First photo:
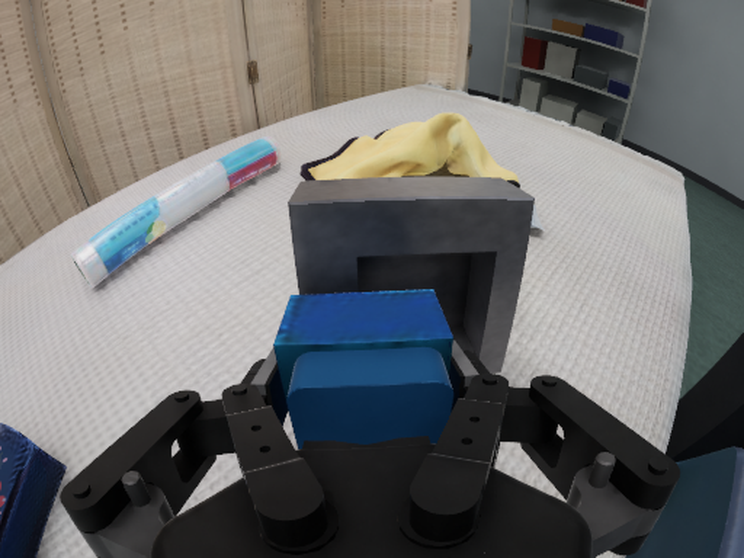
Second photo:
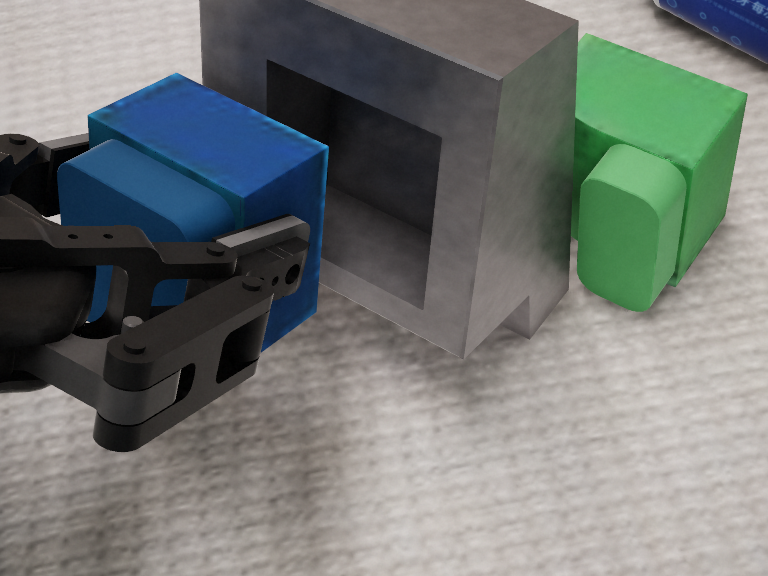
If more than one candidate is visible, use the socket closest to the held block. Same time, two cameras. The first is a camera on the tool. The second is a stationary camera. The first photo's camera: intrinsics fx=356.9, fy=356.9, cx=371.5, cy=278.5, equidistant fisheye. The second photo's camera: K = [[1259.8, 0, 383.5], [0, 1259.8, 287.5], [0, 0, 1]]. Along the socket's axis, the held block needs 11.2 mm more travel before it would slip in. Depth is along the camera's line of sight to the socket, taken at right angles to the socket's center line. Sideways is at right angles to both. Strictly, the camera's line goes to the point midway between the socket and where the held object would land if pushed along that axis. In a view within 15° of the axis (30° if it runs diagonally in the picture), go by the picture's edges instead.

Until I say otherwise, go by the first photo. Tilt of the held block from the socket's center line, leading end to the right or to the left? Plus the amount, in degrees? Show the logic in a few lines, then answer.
Leading end at (364, 351)
50 mm back along its center line: (367, 431)
If it were straight, that would be at (370, 436)
The difference has a component of 1.5 px to the left
At about 2.71 px/mm, that's 1.5 / 2.71 = 0.6 mm
Its back end leans asin(0.6 / 50) = 1° that way, so its leading end points to the right
So: Right, 1 degree
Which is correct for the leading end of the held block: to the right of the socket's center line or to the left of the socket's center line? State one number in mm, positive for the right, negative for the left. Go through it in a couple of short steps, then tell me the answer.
Leading end at (364, 351), socket at (425, 315)
Gap along the axis ≈ 11.2 mm
Pushed straight in, it lands at (363, 337)
Its miss has a component of 65.4 px to the left
Scale that way ≈ 2.03 px/mm
Offset = 65.4 / 2.03 = 32.2 mm
So: -32.2
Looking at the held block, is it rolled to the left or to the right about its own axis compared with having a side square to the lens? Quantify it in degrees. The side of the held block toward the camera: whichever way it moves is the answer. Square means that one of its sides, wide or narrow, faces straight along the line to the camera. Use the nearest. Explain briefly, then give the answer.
Across its leading end, its midline runs from (299, 353) to (429, 348)
Square to the camera, that would run from (299, 352) to (429, 348)
So it's rolled about 1° to the left
So: Left, 1 degree
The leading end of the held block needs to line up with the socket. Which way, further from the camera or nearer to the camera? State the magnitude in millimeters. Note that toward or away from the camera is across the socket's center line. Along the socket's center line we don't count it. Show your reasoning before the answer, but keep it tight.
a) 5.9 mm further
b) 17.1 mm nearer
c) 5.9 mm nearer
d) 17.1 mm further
The first photo: leading end at (364, 351), socket at (425, 315)
The second photo: leading end at (247, 193), socket at (346, 187)
Let g be the gap along the axis, d the offset away from the first photo's camera, and s the offset to the right in the first photo
s ≈ -32.3 mm
In the first photo it looks 7.2 mm out along the axis: 0.59 g + 0.8 d + 0.13 s = 7.2
In the second photo it looks -17.3 mm across the axis (down is positive): 0.74 d + 0.67 s = -17.3
Solving: g = 11.4 mm, d = 5.9 mm
So: c
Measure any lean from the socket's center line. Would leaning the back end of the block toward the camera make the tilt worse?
Yes
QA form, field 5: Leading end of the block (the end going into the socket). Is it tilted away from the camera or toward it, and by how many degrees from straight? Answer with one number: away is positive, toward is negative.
3°
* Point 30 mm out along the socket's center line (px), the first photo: (438, 354)
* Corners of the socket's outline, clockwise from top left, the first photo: (356, 256), (496, 251), (478, 360), (362, 369)
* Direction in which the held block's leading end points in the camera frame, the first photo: [-0.04, -0.42, 0.91]
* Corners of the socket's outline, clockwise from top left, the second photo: (266, 58), (442, 137), (423, 310), (266, 229)
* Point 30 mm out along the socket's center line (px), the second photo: (285, 232)
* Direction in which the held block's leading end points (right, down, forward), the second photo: [0.60, -0.45, 0.66]
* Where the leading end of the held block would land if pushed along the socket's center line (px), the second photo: (270, 178)
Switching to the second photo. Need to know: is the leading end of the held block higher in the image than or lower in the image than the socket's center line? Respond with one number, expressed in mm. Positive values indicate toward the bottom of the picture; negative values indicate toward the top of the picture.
-16.5
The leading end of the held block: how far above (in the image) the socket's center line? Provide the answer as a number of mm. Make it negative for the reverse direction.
16.5
